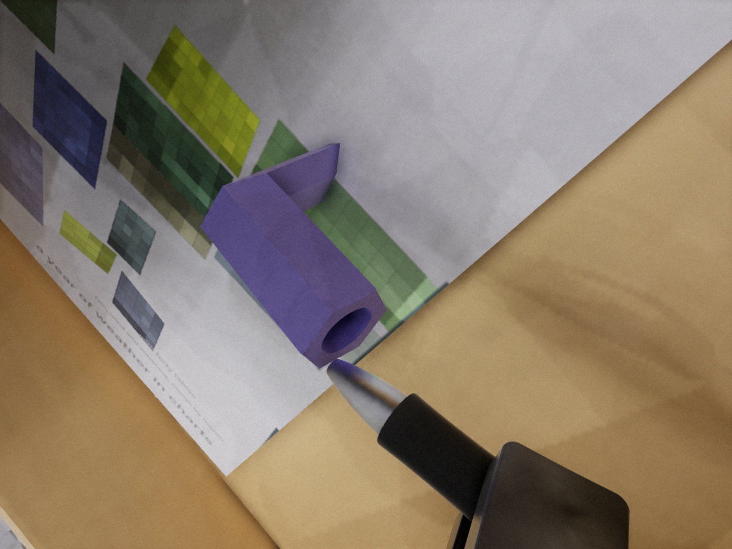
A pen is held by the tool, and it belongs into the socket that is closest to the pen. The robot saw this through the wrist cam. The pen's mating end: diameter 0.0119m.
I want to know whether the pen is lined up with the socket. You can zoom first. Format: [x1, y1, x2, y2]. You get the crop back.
[190, 189, 550, 549]
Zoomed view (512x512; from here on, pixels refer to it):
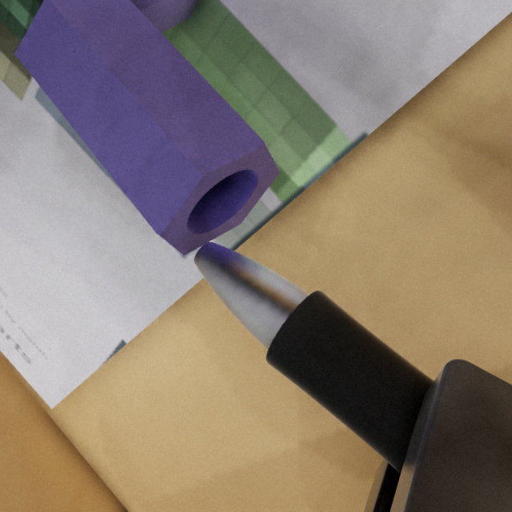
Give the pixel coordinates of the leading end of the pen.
[201, 251]
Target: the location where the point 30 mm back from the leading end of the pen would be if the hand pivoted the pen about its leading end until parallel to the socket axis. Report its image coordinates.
[342, 423]
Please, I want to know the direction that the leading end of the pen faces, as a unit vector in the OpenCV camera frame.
[-0.75, -0.52, 0.40]
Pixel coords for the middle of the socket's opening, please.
[223, 202]
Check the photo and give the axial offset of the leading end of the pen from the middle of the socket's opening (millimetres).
3 mm
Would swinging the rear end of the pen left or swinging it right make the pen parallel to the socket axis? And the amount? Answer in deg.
Left, 11°
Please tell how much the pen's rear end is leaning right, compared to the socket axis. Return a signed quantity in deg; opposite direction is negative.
11
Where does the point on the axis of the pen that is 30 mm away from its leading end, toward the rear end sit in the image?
[372, 389]
